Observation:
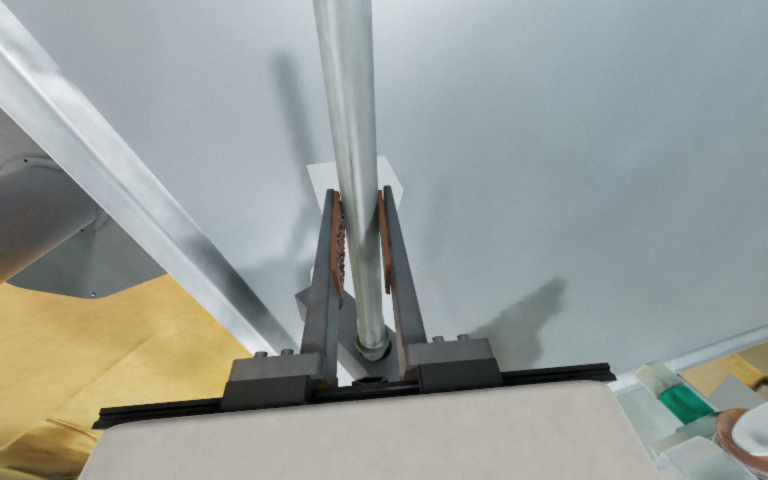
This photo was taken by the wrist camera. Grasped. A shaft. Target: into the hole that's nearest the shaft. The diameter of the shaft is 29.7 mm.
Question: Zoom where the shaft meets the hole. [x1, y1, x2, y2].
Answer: [280, 250, 460, 430]
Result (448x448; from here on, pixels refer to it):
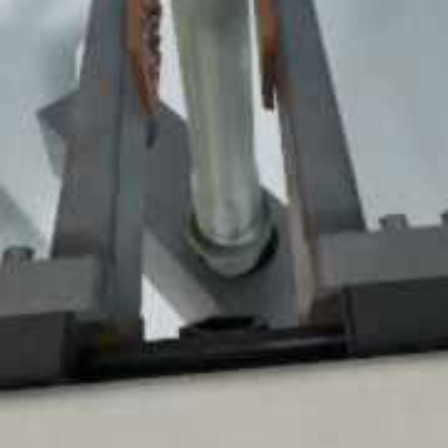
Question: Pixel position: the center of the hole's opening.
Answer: (237, 238)
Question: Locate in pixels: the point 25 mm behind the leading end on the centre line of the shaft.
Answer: (228, 212)
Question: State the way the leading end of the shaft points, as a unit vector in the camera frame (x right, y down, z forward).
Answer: [0.02, 0.75, 0.66]
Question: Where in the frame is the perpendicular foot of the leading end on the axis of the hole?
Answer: (237, 235)
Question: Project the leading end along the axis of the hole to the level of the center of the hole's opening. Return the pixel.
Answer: (232, 251)
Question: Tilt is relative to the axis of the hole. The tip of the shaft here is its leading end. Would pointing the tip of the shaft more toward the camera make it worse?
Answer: No
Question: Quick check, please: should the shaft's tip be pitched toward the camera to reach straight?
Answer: Yes
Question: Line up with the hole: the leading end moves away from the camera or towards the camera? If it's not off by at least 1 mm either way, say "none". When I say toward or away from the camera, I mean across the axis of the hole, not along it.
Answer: away
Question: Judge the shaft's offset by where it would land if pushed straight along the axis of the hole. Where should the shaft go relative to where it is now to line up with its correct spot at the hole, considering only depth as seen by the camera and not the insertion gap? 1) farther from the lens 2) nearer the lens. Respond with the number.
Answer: 1
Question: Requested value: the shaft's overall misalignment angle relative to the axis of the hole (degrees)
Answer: 8.5
